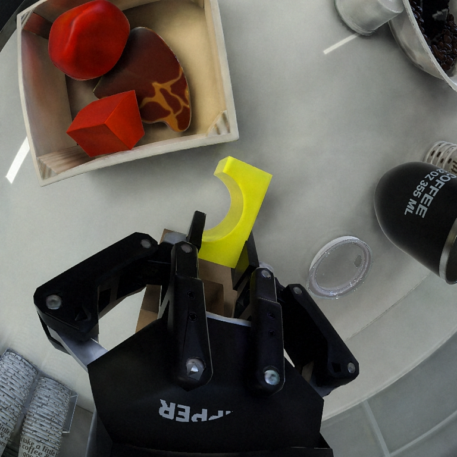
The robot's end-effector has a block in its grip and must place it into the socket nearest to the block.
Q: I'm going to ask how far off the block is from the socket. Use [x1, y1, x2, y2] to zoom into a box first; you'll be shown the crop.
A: [90, 140, 310, 360]
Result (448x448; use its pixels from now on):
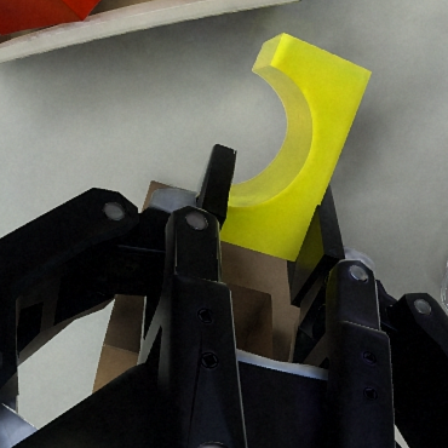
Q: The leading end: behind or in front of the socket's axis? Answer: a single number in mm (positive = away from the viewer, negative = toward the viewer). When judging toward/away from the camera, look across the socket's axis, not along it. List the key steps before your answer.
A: Leading end at (246, 236), socket at (230, 315)
Gap along the axis ≈ 22.3 mm
Pushed straight in, it lands at (224, 287)
Its miss has a component of 23.2 px away from the viewer
Scale that way ≈ 1.81 px/mm
Offset = 23.2 / 1.81 = 12.8 mm
=> 12.8
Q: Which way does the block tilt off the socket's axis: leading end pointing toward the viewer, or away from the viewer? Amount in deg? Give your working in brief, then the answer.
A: If it were straight, the block would be seen about 60° from end-on
It's seen about 78° from end-on
Its tail end leans 78 - 60 = 18° away from the viewer, so its leading end points toward the viewer
=> 18 degrees toward
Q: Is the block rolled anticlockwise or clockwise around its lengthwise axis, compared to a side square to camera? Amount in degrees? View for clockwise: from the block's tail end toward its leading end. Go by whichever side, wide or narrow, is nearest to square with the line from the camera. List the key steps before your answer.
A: Across its leading end, its midline runs from (202, 221) to (289, 250)
Square to the camera, that would run from (202, 218) to (291, 253)
So it's rolled about 14° anticlockwise
=> 14 degrees anticlockwise
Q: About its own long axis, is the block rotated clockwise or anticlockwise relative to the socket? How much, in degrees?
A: 0 degrees
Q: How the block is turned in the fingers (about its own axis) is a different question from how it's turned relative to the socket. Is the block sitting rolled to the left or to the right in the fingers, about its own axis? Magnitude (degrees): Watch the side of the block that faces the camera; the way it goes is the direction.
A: 2 degrees right
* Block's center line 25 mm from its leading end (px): (275, 163)
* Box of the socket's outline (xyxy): [180, 274, 272, 360]
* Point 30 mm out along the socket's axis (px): (263, 242)
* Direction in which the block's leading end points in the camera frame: [-0.37, 0.93, 0.08]
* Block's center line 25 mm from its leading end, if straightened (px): (276, 169)
